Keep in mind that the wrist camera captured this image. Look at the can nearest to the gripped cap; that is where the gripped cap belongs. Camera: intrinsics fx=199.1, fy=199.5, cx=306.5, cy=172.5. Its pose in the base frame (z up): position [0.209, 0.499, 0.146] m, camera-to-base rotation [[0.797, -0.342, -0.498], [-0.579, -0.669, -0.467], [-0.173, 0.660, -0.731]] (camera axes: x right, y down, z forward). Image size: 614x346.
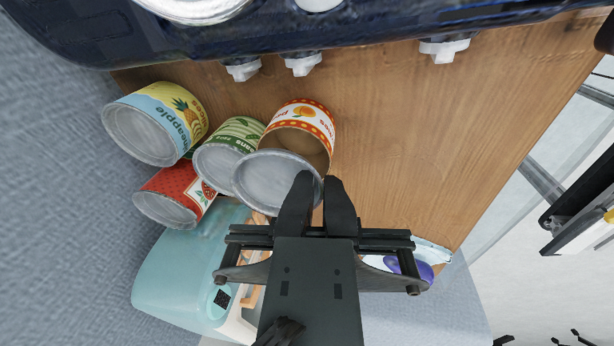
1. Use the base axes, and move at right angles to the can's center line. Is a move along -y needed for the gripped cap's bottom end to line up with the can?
Yes
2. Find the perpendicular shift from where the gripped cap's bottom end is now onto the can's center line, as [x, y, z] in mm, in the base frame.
[0.6, -4.9, 0.0]
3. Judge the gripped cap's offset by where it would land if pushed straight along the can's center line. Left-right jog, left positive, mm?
-4.4 mm
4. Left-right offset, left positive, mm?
4.4 mm
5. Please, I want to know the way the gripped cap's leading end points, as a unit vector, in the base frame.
[-0.07, 0.06, -1.00]
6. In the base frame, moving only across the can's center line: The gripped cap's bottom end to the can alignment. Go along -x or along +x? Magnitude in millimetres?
+x, 0.6 mm
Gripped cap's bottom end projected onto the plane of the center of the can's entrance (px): [288, 156]
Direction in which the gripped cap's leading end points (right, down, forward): [0.09, -0.68, 0.73]
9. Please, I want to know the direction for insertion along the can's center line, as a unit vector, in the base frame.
[0.00, 0.00, -1.00]
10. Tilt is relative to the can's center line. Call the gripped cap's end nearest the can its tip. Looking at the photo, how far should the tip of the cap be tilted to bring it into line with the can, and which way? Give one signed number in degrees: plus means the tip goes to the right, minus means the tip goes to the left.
5°
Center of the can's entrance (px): [293, 160]
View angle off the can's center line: 41°
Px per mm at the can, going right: 1.2
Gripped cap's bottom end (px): [279, 181]
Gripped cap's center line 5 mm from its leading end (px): [277, 186]
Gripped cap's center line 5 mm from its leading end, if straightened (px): [277, 186]
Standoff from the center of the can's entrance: 30.3 mm
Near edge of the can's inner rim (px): [304, 130]
